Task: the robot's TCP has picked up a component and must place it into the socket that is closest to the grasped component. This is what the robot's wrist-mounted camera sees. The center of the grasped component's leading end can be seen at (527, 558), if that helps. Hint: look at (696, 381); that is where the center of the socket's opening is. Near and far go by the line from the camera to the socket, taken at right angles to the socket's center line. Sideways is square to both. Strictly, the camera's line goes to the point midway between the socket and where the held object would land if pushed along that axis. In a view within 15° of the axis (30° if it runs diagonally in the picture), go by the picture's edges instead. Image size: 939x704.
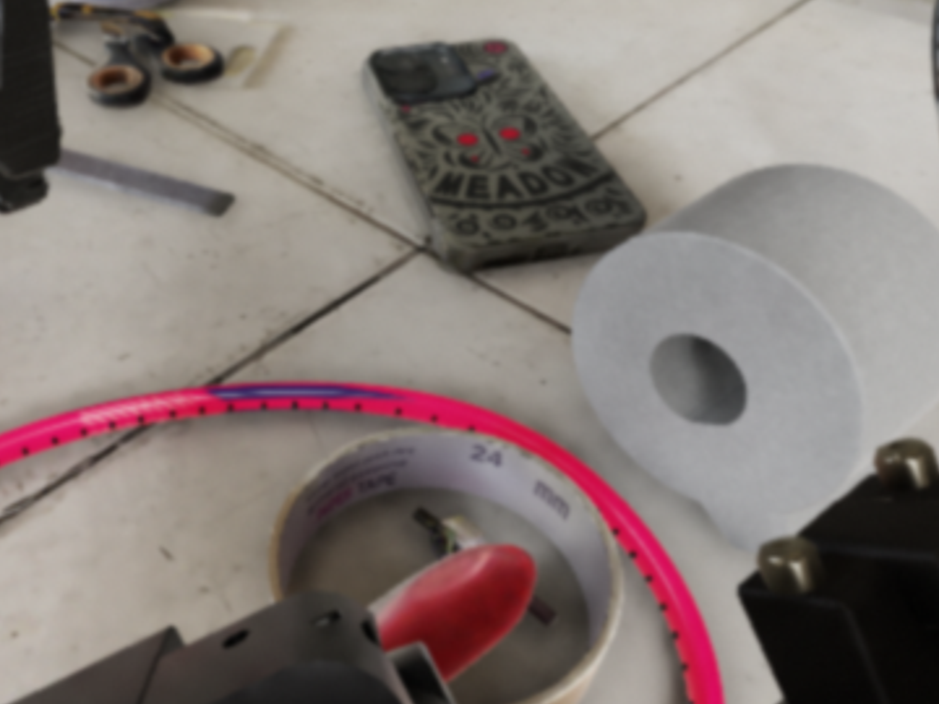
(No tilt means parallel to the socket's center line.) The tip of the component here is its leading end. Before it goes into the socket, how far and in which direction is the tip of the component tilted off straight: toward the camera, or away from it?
3° toward the camera
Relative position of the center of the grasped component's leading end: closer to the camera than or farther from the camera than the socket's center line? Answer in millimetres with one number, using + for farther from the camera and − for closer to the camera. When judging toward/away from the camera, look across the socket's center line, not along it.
-2.7
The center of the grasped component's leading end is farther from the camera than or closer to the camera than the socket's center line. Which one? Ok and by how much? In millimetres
2.7 mm closer
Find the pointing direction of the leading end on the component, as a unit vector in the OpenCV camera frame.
[0.83, -0.48, 0.29]
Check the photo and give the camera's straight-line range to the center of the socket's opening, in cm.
22.8 cm
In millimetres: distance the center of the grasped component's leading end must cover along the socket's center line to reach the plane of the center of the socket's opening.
69.2 mm
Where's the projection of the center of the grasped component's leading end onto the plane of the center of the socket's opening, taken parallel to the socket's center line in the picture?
(729, 406)
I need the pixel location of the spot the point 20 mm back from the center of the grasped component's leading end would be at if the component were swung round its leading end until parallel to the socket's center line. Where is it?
(457, 610)
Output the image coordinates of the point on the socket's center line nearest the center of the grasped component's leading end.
(494, 526)
